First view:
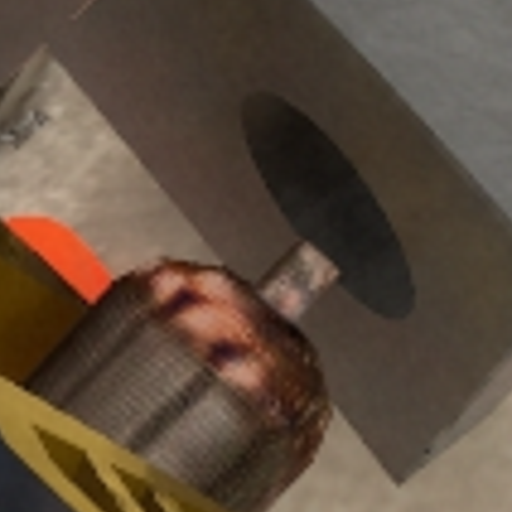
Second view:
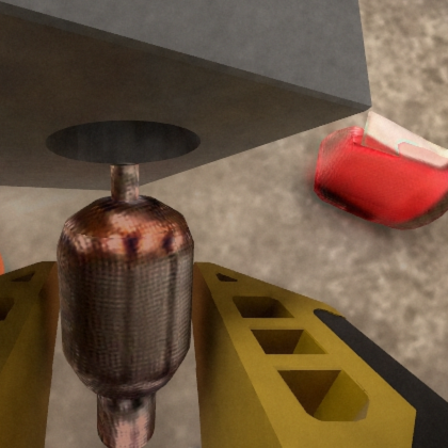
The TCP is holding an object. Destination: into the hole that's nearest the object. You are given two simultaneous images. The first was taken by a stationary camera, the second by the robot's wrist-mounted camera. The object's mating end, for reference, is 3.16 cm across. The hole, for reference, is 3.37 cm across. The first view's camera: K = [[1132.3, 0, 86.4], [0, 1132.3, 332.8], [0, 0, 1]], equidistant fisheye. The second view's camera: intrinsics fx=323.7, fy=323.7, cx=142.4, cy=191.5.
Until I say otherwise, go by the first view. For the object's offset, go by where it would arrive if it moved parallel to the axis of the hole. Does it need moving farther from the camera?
No.
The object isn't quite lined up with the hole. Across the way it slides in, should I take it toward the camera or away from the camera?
toward
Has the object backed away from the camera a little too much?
Yes
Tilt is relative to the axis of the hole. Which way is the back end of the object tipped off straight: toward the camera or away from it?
The back end is tipped away from the camera.
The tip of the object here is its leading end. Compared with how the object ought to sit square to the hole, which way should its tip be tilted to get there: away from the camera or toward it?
Away from the camera
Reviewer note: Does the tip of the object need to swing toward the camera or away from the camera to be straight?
The tip needs to swing 16° away from the camera.
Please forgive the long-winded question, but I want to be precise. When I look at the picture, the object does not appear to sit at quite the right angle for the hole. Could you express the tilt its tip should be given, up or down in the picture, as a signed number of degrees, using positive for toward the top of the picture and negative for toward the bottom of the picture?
-12°
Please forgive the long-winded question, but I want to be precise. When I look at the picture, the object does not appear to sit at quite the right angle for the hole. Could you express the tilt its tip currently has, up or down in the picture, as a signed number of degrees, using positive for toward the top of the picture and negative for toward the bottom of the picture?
+12°
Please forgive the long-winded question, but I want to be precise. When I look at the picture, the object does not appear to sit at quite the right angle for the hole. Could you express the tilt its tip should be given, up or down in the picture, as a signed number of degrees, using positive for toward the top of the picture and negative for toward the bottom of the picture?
-12°
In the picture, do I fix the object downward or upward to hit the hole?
Fix it upward in the picture.
